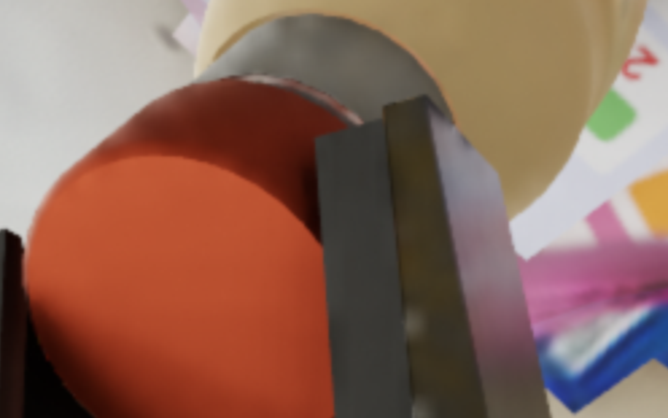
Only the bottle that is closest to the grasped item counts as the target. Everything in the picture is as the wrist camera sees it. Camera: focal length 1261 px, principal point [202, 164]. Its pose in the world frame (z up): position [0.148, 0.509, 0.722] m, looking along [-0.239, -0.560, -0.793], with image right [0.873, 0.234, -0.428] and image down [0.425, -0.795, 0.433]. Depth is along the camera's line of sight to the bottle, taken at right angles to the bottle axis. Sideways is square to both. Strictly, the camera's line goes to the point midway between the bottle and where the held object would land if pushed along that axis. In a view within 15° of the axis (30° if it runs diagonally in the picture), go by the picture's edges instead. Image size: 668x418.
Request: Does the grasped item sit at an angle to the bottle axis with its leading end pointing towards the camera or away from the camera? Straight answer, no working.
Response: away
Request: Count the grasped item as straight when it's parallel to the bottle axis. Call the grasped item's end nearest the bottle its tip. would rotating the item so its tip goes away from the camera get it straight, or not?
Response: no
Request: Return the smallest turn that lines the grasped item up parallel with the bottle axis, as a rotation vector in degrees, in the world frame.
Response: [6, -2, 0]
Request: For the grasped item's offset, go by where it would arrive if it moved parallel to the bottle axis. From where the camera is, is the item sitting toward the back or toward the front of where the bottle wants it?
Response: back
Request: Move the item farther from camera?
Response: No
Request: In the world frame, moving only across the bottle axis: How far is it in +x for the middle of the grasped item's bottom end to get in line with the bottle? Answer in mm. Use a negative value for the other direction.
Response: +1
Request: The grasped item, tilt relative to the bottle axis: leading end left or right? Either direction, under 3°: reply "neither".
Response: neither
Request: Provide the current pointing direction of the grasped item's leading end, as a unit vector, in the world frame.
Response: [-0.04, -0.10, -0.99]
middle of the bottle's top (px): [275, 203]
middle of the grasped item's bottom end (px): [246, 239]
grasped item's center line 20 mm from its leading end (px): [183, 319]
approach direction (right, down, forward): [0.43, -0.43, 0.79]
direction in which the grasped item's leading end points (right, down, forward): [0.36, -0.37, 0.86]
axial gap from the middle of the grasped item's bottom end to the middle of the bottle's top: 6 mm
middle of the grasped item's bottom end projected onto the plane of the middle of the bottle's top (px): [267, 215]
